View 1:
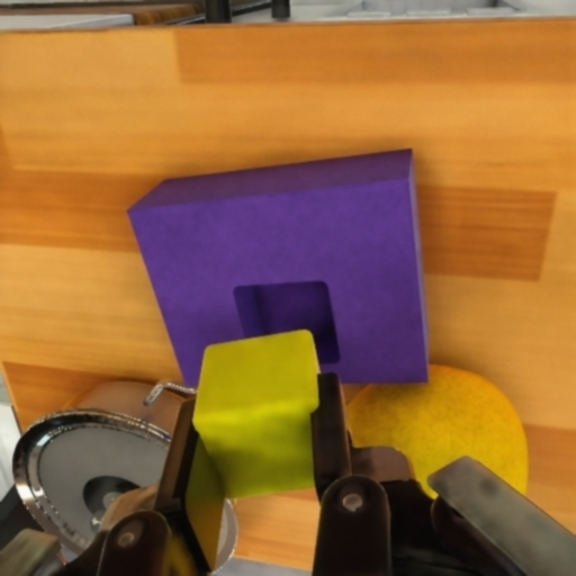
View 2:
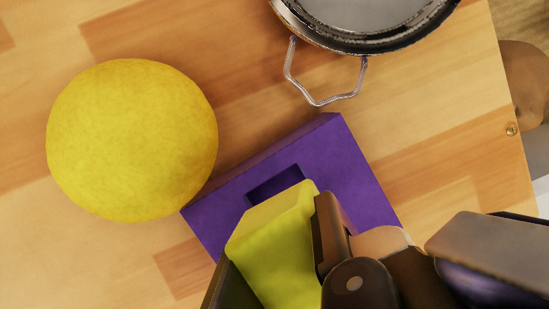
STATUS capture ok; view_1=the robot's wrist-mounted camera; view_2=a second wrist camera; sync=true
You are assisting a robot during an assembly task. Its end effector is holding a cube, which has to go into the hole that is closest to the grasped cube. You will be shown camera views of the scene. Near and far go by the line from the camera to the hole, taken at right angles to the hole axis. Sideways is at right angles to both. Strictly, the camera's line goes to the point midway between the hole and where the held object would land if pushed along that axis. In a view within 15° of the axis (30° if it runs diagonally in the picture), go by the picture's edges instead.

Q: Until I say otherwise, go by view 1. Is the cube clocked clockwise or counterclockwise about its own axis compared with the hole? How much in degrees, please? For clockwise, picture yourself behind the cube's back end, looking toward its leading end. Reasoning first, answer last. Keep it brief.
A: Across its leading end, its midline runs from (217, 383) to (319, 367)
Matched to the hole, that would run from (217, 383) to (319, 366)
So it's rolled about 0°
Answer: 0°

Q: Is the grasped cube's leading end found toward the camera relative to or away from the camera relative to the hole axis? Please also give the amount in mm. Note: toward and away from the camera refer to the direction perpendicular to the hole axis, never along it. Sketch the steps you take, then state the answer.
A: View 1: leading end at (268, 375), hole at (287, 325)
View 2: leading end at (295, 226), hole at (286, 206)
Let g be the gap along the axis, d the offset away from view 1's camera, and s the offset to the right in view 1
s ≈ 0.2 mm
In view 1 it looks 14.8 mm out along the axis: 0.58 g + 0.81 d = 14.8
In view 2 it looks 8.2 mm out along the axis: 0.34 g - 0.87 d - 0.35 s = 8.2
Solving: g = 25.1 mm, d = 0.3 mm
Answer: away, 0.3 mm

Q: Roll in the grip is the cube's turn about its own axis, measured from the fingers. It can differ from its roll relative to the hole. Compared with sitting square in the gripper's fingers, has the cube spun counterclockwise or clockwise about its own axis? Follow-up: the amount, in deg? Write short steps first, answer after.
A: Across its leading end, its midline runs from (217, 383) to (319, 367)
Square in the fingers, that would run from (218, 384) to (318, 365)
So it's rolled about 2° clockwise
Answer: clockwise, 2°
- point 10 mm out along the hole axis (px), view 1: (279, 343)
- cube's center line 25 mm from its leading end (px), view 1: (266, 443)
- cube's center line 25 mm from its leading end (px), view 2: (290, 262)
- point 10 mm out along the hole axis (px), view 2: (289, 213)
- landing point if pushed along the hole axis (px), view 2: (285, 205)
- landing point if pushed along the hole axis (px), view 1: (287, 326)

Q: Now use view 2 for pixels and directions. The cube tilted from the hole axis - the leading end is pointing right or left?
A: right

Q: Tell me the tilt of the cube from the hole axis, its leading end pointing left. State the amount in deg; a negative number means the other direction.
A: -13
